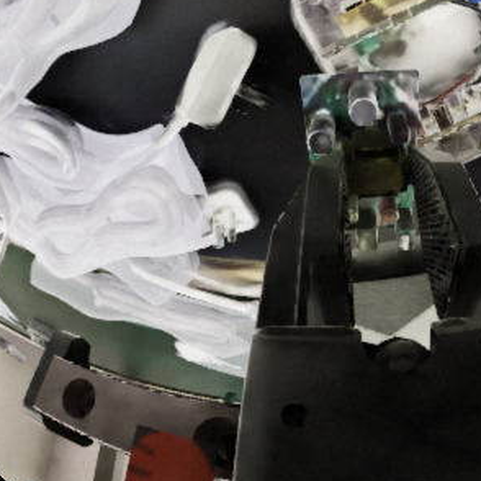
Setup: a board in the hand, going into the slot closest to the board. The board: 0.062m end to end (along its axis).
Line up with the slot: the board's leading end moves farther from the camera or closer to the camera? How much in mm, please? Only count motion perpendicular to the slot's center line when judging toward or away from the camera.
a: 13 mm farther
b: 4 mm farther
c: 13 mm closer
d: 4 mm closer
d

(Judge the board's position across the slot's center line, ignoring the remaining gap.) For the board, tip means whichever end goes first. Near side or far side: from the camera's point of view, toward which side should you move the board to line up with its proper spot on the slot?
Near side

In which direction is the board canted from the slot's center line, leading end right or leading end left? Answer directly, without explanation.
left

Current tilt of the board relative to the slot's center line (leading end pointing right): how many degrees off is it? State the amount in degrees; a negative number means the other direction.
-9

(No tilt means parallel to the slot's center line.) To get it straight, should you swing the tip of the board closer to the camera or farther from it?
farther

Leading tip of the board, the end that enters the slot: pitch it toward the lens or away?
Away
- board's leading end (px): (366, 240)
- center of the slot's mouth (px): (380, 261)
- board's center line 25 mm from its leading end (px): (365, 187)
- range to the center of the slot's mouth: 13.1 cm
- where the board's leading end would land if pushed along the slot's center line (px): (371, 254)
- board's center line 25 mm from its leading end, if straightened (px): (353, 190)
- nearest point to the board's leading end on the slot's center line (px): (377, 246)
